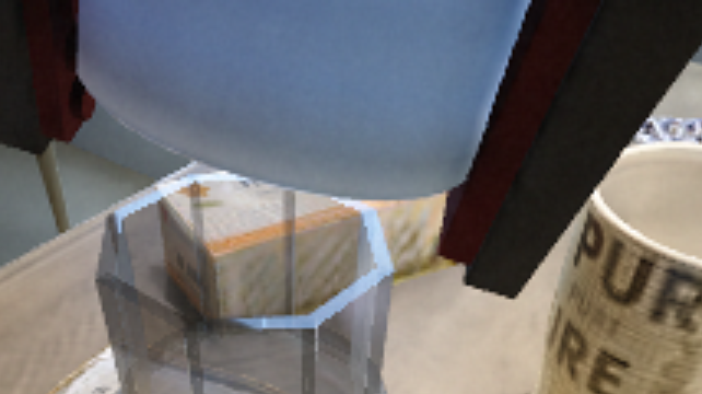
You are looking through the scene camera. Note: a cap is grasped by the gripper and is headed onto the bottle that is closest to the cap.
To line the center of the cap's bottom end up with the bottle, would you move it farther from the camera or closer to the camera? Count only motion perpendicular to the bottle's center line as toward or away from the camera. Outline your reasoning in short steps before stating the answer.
Bottom at (281, 120), bottle at (245, 241)
Gap along the axis ≈ 9.0 mm
Pushed straight on, it lands at (282, 220)
Its miss has a component of 20.8 px farther from the camera
Scale that way ≈ 5.95 px/mm
Offset = 20.8 / 5.95 = 3.5 mm
So: closer
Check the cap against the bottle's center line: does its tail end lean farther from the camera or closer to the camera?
farther
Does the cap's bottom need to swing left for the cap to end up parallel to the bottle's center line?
no
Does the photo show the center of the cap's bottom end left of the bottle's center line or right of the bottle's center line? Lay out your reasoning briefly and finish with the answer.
Bottom at (281, 120), bottle at (245, 241)
Gap along the axis ≈ 9.0 mm
Pushed straight on, it lands at (282, 220)
Its miss has a component of 37.9 px right
Scale that way ≈ 11.21 px/mm
Offset = 37.9 / 11.21 = 3.4 mm
So: right
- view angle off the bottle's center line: 59°
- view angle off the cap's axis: 74°
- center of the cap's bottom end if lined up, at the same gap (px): (240, 139)
